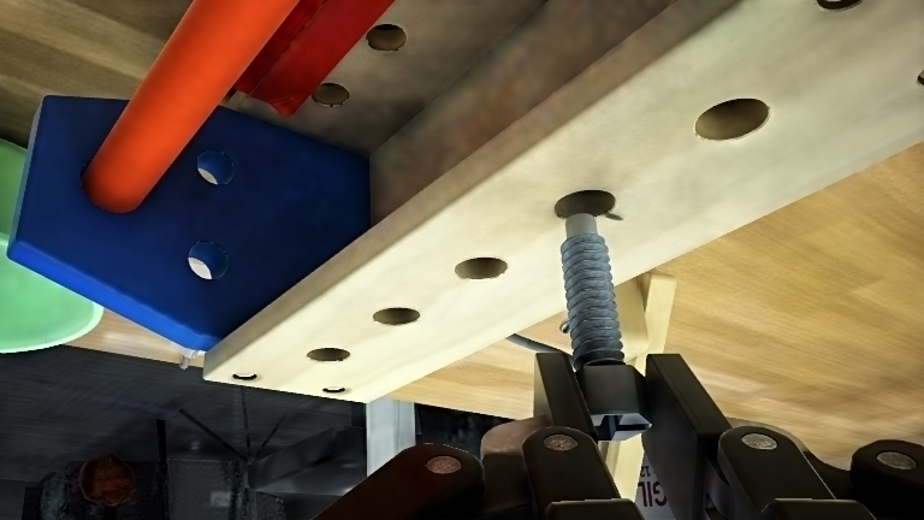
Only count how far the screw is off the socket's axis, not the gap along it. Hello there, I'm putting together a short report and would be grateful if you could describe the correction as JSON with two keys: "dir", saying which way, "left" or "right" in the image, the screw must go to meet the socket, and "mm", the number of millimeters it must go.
{"dir": "right", "mm": 1.6}

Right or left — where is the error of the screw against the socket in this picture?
Left

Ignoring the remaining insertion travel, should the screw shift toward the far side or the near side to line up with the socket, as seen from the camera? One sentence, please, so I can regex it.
It should shift toward the near side.

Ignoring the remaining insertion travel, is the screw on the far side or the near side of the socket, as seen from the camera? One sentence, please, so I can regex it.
It is on the far side.

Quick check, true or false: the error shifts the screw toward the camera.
False

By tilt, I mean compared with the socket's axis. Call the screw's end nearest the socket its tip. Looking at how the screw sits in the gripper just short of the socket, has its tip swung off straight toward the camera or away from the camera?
Its tip has swung 6° away from the camera.

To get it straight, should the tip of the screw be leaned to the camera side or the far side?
Lean it 6° to the camera side.
